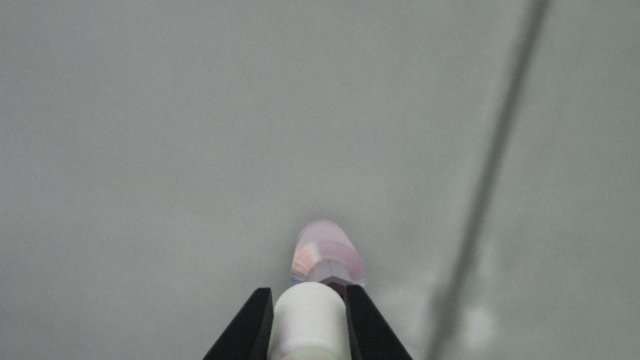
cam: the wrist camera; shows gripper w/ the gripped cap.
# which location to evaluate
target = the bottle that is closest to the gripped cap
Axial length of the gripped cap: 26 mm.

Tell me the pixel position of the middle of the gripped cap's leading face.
[310, 313]

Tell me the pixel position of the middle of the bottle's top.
[333, 302]

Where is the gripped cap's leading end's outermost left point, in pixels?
[274, 313]

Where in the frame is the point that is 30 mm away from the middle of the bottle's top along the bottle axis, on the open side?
[342, 342]

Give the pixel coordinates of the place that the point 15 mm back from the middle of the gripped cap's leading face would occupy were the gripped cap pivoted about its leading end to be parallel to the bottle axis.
[310, 333]

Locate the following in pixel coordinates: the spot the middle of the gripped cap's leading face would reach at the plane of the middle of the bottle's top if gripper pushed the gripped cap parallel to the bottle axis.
[310, 308]

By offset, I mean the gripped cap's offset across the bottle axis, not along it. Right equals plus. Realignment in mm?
5.6 mm

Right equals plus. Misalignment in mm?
-5.6 mm

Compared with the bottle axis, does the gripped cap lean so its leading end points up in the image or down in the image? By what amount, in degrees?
Up, 12°

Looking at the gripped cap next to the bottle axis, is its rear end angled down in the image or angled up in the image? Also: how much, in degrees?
Down, 12°

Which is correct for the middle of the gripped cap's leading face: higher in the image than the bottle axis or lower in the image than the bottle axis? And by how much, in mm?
Lower, 1.6 mm

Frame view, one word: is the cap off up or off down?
down
